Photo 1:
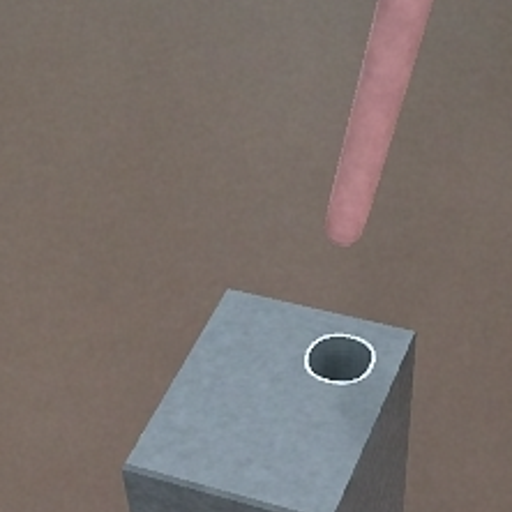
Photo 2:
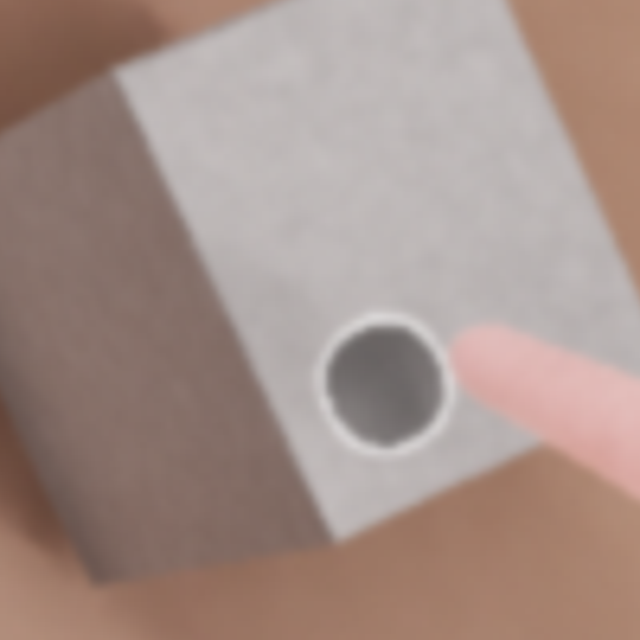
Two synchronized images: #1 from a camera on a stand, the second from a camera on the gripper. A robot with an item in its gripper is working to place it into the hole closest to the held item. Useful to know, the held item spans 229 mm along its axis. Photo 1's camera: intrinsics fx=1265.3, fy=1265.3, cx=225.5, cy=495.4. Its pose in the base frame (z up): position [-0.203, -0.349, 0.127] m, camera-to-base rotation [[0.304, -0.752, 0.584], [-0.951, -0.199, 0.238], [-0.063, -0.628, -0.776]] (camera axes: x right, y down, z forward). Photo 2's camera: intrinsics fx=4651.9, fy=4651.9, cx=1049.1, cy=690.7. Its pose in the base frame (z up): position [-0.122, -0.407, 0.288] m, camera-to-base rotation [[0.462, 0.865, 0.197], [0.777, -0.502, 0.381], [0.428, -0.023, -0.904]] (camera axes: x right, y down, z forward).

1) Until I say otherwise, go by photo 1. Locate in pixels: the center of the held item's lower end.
[339, 242]
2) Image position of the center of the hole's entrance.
[339, 358]
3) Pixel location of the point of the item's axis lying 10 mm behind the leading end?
[361, 160]
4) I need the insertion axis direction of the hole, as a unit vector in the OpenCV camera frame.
[0.06, 0.63, 0.78]
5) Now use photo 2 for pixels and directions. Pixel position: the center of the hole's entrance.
[385, 385]
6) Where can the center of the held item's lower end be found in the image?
[478, 356]
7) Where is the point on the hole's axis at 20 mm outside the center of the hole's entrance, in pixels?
[494, 355]
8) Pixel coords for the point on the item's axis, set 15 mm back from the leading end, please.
[537, 385]
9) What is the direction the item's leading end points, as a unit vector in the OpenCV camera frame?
[-0.32, -0.17, 0.93]
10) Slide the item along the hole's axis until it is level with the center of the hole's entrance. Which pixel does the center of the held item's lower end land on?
[385, 382]
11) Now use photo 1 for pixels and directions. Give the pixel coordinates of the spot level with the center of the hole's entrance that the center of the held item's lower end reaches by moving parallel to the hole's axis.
[338, 359]
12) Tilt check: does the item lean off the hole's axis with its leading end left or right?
Left
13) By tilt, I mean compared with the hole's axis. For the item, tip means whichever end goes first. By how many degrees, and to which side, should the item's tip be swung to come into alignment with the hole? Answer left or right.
12 degrees, right
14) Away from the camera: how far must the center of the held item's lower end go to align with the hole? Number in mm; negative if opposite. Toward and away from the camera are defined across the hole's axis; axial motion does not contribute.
0
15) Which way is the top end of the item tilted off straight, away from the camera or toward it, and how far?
Away from the camera, 4 degrees
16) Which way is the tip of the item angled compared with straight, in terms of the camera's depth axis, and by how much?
Toward the camera, 4°
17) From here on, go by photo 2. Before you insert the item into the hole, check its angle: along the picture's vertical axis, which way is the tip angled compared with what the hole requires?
Up
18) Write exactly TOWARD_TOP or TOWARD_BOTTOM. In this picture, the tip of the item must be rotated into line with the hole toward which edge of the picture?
TOWARD_BOTTOM
